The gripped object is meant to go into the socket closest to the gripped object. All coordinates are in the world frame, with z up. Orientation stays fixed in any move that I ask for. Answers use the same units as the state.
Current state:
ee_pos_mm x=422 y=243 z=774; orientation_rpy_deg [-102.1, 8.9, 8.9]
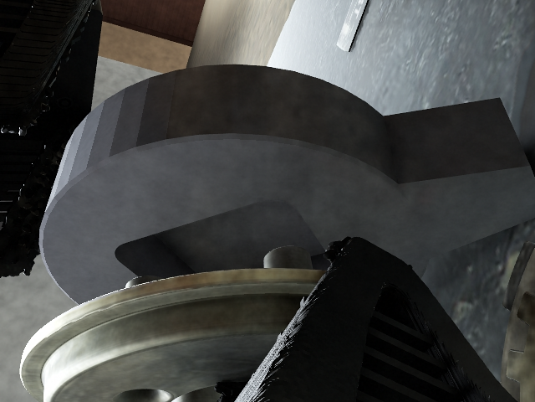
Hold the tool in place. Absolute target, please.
x=422 y=243 z=774
